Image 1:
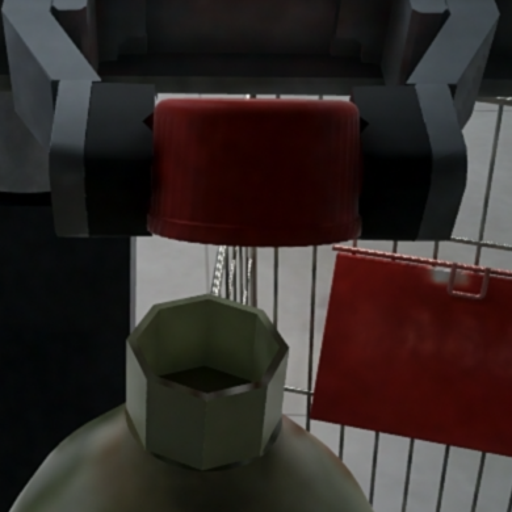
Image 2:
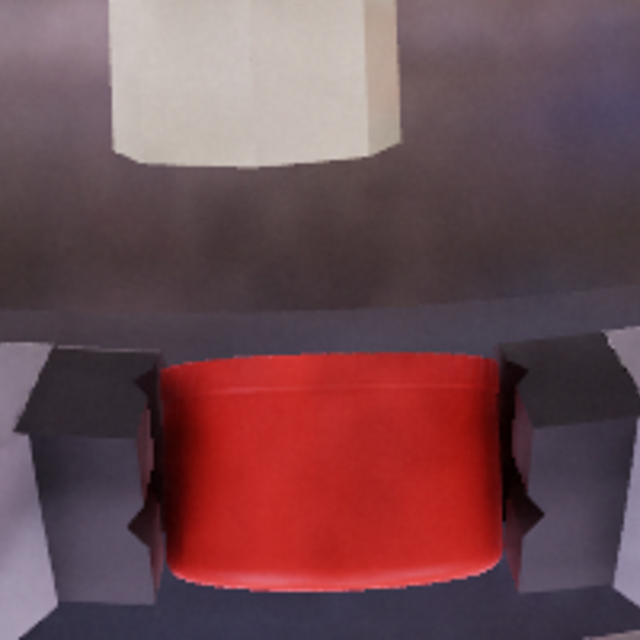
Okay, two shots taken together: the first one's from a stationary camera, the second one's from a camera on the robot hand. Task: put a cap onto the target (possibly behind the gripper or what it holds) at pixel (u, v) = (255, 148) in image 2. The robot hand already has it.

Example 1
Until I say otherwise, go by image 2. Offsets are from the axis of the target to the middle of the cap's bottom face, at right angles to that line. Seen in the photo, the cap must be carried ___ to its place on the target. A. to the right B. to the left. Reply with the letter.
B
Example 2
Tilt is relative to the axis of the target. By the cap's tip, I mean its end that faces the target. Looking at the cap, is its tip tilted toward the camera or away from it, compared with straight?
away
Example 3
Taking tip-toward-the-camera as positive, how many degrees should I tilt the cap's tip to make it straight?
25.6 degrees
